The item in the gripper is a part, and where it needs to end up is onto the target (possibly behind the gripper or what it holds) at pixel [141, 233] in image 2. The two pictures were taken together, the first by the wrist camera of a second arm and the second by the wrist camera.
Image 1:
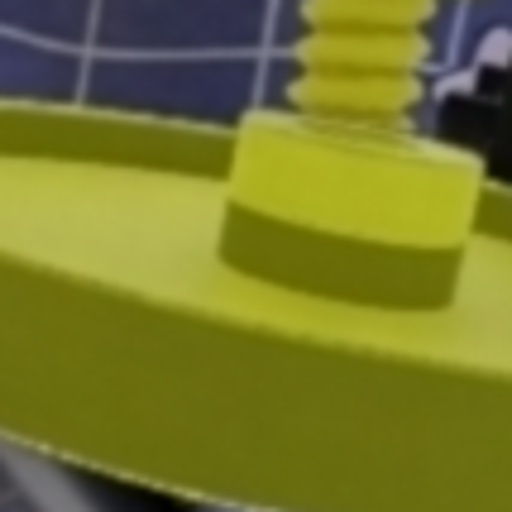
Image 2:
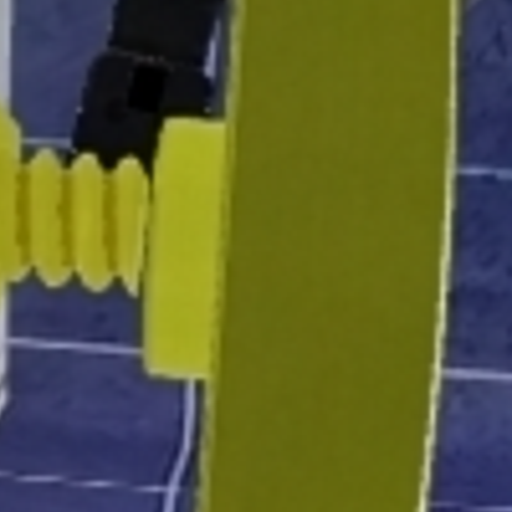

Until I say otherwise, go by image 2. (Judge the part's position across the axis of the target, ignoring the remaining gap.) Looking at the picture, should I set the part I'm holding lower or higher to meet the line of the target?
higher
